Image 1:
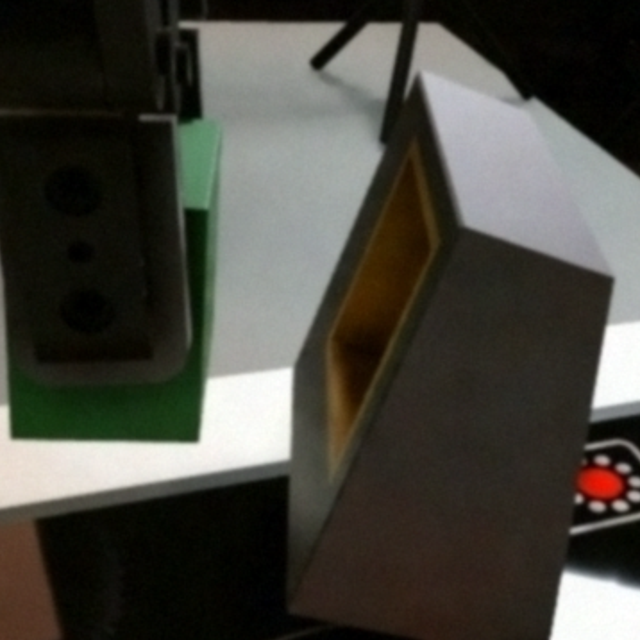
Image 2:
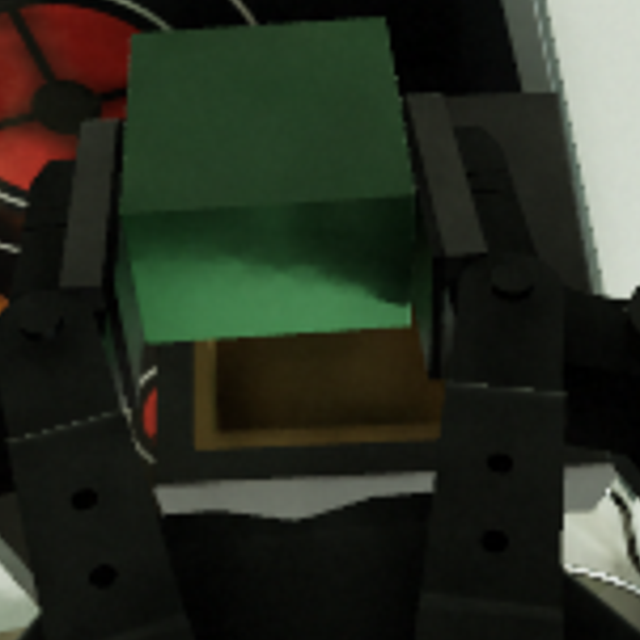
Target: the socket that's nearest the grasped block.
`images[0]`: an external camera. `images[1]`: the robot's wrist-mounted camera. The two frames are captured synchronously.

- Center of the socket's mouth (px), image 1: x=374, y=300
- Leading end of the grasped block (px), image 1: x=211, y=274
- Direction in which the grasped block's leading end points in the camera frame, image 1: [0.97, 0.06, 0.25]
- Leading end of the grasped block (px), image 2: x=272, y=239
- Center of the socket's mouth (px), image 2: x=328, y=314
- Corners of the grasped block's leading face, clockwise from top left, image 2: x=152, y=162, x=384, y=147, x=411, y=326, x=145, y=344
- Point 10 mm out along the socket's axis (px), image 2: x=328, y=288
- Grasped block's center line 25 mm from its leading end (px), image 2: x=263, y=113
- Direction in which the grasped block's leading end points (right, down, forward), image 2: [0.04, 0.70, 0.72]
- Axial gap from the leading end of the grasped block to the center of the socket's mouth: 27.5 mm
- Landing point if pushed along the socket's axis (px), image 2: x=277, y=316
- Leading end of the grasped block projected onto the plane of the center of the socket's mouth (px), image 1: x=377, y=324
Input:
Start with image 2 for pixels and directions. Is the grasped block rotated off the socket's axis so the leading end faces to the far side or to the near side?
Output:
Near side
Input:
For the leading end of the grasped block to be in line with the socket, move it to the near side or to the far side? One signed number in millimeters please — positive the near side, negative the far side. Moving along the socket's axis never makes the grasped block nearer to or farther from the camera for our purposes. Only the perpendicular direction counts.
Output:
-0.2
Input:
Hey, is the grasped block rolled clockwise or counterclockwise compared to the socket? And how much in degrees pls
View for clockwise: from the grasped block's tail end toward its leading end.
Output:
Counterclockwise, 1°
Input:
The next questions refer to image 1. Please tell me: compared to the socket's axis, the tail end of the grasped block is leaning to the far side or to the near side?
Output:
Far side
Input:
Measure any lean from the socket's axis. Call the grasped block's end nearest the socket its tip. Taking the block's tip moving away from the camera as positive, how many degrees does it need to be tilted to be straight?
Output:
6°
